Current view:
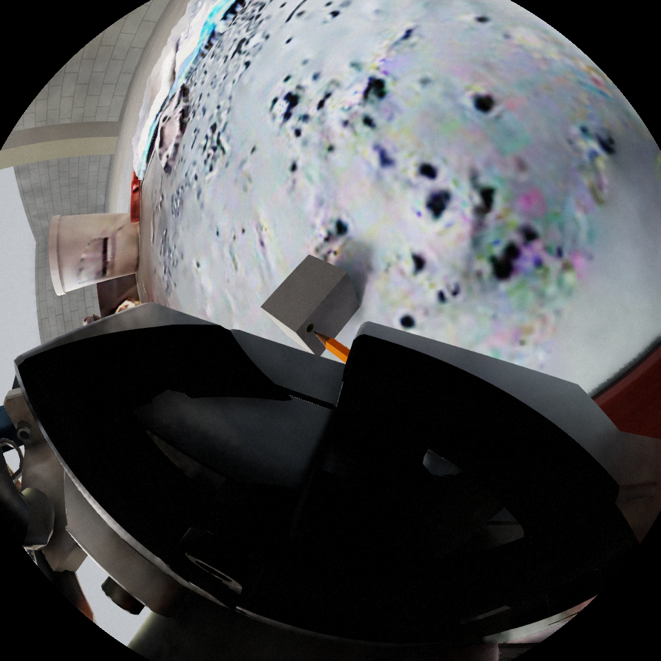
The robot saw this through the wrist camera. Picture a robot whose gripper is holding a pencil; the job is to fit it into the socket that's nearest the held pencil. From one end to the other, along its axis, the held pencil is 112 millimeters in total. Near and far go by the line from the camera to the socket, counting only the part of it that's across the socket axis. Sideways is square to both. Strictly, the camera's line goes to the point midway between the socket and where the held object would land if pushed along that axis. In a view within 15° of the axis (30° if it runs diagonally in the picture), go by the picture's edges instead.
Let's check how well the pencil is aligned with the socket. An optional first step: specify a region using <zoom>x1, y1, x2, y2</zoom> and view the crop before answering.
<zoom>290, 290, 390, 390</zoom>
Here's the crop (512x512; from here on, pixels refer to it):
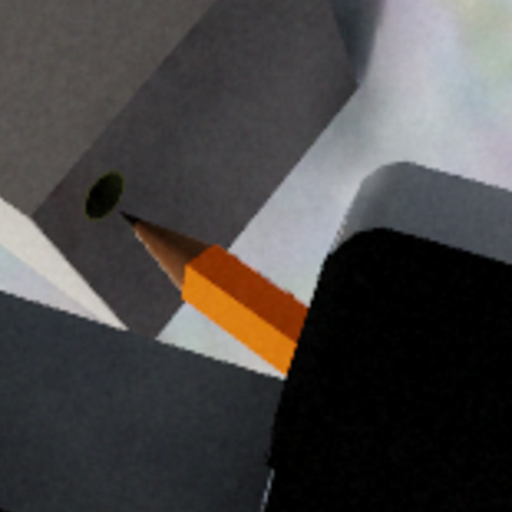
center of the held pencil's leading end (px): (120, 212)
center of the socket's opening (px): (104, 196)
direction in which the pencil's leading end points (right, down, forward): [-0.60, -0.40, 0.69]
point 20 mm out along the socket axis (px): (236, 284)

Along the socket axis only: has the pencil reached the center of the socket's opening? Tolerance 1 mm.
yes
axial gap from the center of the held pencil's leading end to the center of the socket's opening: 0.1 mm

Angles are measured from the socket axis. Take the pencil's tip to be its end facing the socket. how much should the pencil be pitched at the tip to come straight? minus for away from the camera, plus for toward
+14°

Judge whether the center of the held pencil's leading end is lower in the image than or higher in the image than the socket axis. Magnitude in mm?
0.6 mm lower

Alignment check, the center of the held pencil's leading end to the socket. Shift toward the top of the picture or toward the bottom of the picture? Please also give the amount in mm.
0.6 mm up

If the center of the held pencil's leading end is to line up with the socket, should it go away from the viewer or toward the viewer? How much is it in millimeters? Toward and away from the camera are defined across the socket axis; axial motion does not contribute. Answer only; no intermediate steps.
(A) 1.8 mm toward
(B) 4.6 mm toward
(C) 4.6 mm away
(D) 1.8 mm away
B

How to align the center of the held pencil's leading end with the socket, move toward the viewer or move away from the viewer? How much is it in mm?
4.6 mm toward
